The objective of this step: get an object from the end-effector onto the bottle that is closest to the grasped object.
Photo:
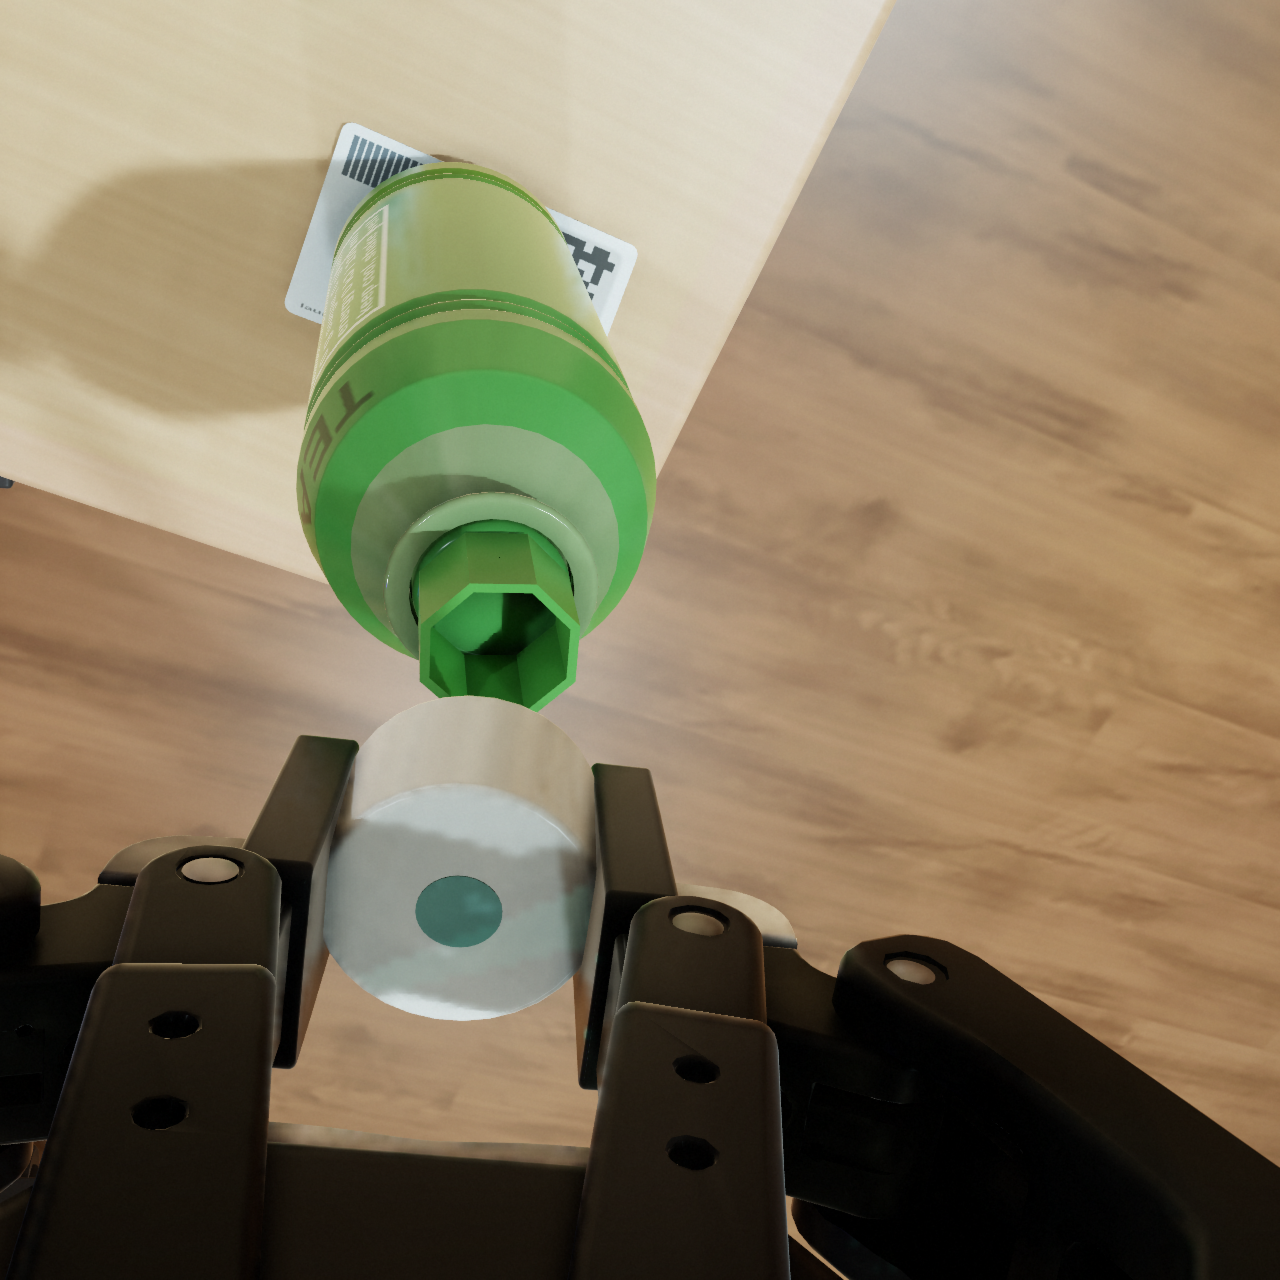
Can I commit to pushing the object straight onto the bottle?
Not yet. Swing the object's back end 6° right and 5° to the far side, pivoting on its leading end. Shift the object 5 mm right and 4 mm to the far side. Then slide it straight on.
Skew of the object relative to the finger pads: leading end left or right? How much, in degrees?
0°
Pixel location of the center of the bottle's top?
(499, 654)
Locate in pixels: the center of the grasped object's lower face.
(472, 805)
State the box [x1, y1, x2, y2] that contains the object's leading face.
[343, 692, 599, 910]
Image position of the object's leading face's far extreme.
(482, 910)
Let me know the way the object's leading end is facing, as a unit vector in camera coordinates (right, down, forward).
[-0.05, -0.42, 0.91]
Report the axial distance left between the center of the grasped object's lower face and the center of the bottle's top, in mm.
41
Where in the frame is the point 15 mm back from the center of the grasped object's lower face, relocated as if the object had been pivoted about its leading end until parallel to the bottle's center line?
(478, 889)
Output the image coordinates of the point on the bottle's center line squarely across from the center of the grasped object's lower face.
(521, 827)
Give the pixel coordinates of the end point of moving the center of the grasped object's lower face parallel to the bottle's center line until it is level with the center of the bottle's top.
(459, 633)
